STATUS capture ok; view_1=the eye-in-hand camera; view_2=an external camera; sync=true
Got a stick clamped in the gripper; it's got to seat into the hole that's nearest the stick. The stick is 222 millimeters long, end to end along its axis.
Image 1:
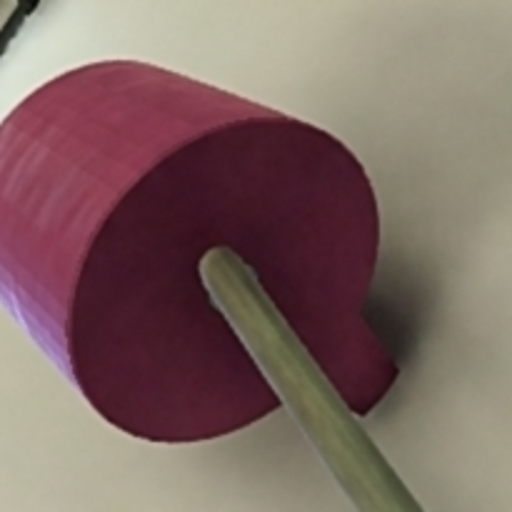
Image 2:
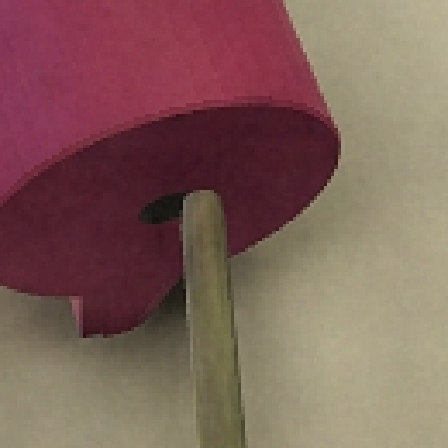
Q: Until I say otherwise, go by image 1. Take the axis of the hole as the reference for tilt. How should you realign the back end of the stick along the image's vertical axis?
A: Tilt it up

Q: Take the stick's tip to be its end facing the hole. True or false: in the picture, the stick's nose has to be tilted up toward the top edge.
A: False

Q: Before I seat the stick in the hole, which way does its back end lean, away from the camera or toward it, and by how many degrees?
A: Away from the camera, by 6 degrees.

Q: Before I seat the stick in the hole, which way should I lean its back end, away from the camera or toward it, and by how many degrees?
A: Toward the camera, by 6 degrees.

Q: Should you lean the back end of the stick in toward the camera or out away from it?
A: toward

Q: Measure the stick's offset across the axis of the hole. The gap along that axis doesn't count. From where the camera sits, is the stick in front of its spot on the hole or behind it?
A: in front

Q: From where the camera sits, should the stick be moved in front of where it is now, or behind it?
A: behind

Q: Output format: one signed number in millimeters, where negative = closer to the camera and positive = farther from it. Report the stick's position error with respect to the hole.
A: -6.5

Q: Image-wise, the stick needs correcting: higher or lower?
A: Lower

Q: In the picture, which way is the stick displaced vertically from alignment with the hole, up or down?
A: Up
